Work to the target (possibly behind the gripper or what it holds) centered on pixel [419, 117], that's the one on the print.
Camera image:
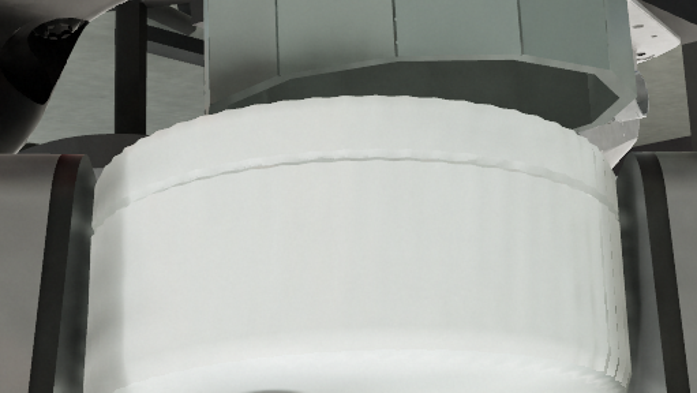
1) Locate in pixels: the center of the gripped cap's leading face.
(357, 191)

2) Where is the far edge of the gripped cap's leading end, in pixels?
(364, 263)

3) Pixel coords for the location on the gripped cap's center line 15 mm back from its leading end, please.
(361, 381)

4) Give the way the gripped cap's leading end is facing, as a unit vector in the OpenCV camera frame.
[-0.05, -0.90, 0.43]

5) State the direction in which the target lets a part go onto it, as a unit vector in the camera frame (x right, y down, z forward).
[-0.06, -0.95, 0.31]

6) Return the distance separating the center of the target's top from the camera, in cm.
12.4 cm

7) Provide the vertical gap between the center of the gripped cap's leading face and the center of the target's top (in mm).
6.0 mm

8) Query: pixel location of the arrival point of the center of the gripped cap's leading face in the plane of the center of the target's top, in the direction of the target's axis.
(355, 118)

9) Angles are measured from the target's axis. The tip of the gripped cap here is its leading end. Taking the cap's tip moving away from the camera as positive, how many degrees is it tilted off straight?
8°

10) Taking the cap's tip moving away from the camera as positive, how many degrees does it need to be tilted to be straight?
-8°

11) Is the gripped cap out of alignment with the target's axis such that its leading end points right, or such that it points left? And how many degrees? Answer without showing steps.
right, 1°

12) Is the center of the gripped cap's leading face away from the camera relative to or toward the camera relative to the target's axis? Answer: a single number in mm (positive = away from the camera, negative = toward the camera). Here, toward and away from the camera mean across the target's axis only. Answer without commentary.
-0.5
